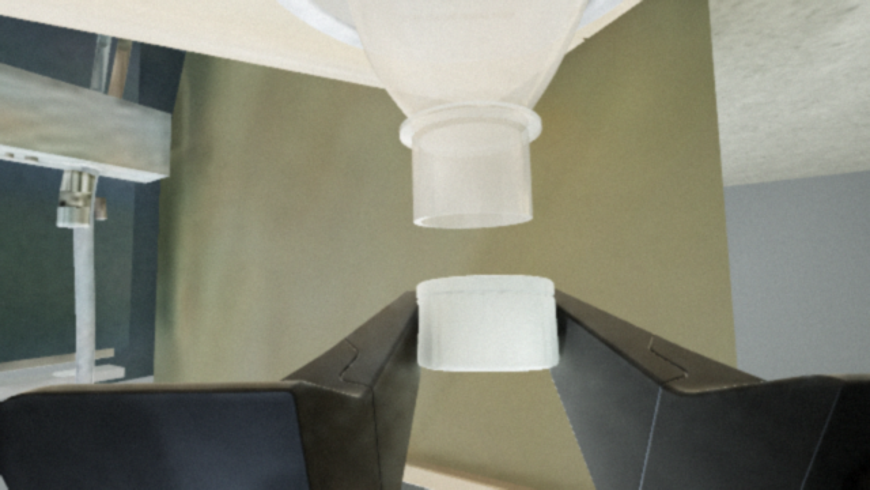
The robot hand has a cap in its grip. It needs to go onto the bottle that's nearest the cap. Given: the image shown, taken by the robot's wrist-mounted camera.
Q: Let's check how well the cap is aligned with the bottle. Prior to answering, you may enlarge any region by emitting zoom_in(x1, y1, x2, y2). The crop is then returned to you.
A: zoom_in(380, 160, 600, 380)
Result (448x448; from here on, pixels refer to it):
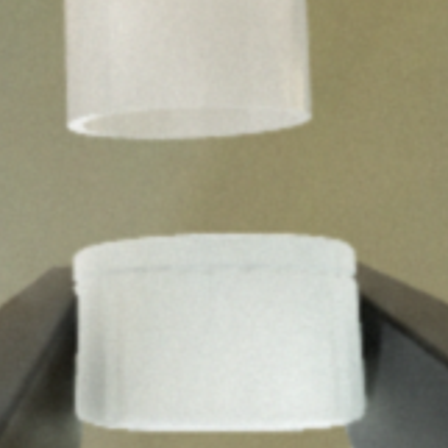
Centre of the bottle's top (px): (188, 124)
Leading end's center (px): (211, 252)
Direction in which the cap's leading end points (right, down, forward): [-0.01, -0.98, 0.21]
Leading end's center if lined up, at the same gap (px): (191, 255)
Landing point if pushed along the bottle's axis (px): (207, 139)
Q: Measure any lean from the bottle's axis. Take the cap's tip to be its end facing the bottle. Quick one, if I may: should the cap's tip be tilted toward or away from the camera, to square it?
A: Toward
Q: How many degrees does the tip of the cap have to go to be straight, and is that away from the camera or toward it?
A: 8°, toward the camera
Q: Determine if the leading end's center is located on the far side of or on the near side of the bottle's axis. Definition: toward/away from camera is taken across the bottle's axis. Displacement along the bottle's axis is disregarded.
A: Far side
